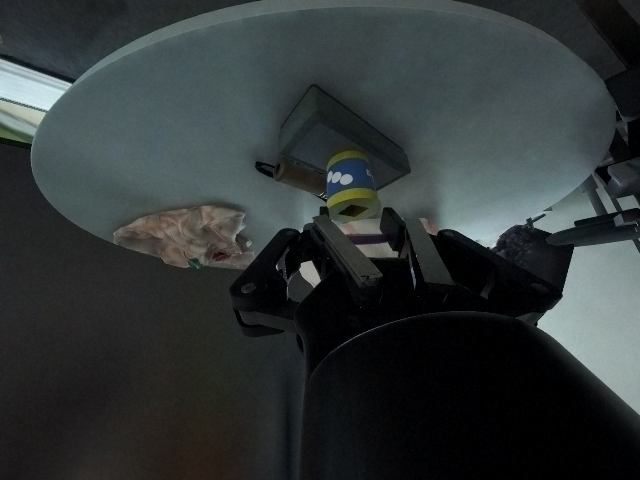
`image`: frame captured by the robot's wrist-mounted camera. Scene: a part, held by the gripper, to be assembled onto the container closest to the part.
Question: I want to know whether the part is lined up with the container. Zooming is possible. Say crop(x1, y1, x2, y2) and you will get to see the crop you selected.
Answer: crop(320, 180, 420, 280)
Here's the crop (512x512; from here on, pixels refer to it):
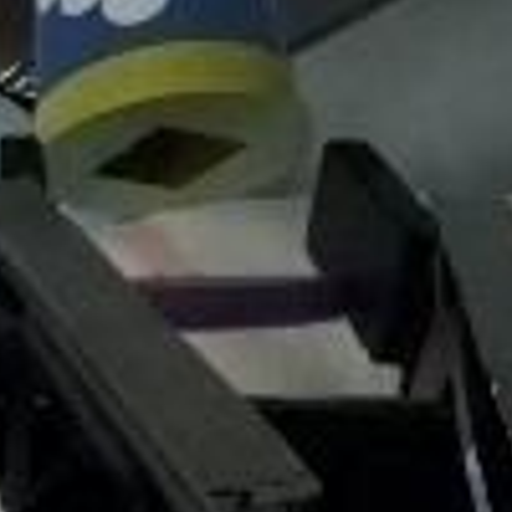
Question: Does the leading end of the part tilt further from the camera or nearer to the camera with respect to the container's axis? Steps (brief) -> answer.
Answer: If it were straight, the part would be seen about 73° from end-on
It's seen about 92° from end-on
Its back end leans 92 - 73 = 19° further from the camera, so its leading end points nearer to the camera
Final answer: Nearer
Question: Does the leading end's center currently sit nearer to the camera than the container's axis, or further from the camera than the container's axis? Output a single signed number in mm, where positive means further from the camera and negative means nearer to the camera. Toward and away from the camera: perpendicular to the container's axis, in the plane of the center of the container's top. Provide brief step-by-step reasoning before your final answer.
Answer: Leading end at [185, 281], container at [169, 161]
Gap along the axis ≈ 22.0 mm
Pushed straight on, it lands at [170, 157]
Its miss has a component of 3.7 px nearer to the camera
Scale that way ≈ 2.43 px/mm
Offset = 3.7 / 2.43 = 1.5 mm
Final answer: -1.5
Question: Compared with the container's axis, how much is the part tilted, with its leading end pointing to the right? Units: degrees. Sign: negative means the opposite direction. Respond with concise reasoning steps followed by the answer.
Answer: Leading end at [185, 281]
10 mm back along its center line: [187, 343]
If it were straight, that would be at [193, 341]
The difference has a component of 5.9 px to the left
At about 6.33 px/mm, that's 5.9 / 6.33 = 0.9 mm
Its back end leans asin(0.9 / 10) = 5° that way, so its leading end points to the right
Final answer: 5
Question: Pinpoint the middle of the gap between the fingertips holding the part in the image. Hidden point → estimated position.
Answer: [172, 184]
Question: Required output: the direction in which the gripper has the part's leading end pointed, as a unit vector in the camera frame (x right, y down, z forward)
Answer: [-0.04, -1.00, -0.05]
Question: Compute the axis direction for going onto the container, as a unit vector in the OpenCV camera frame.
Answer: [-0.06, -0.96, 0.29]
